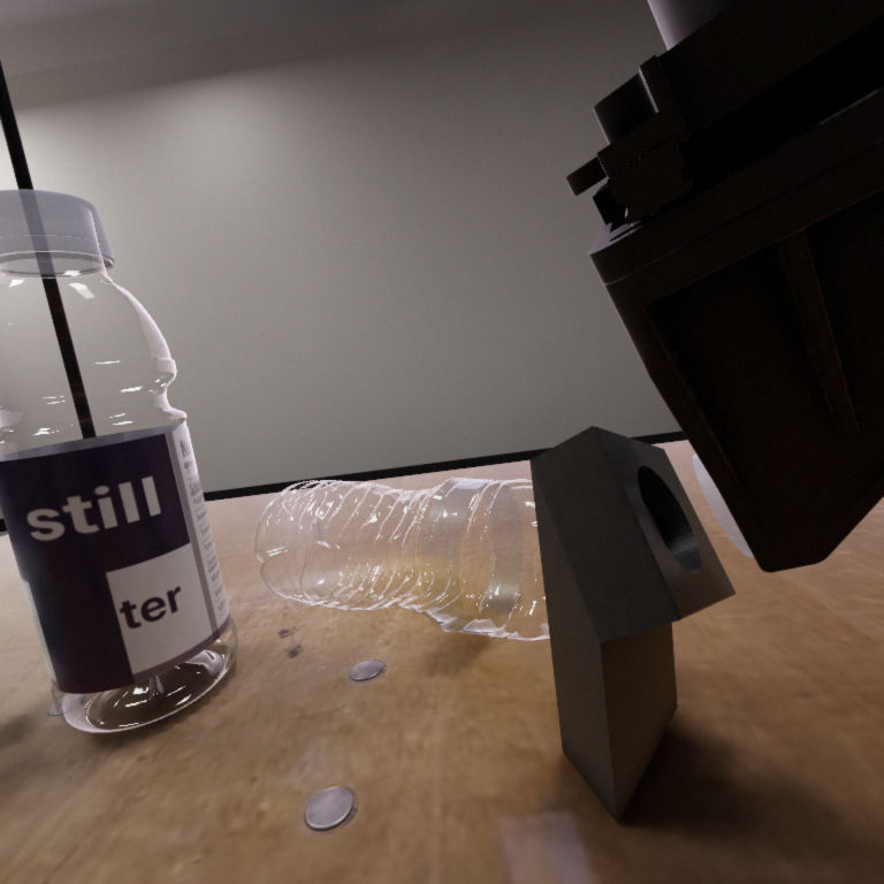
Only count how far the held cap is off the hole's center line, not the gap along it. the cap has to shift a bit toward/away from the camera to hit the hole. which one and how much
toward, 2 mm
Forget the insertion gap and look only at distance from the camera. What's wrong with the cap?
Too far from the camera.
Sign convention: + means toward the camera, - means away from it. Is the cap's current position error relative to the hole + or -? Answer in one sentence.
The error is -.
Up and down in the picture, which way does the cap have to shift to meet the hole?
Up
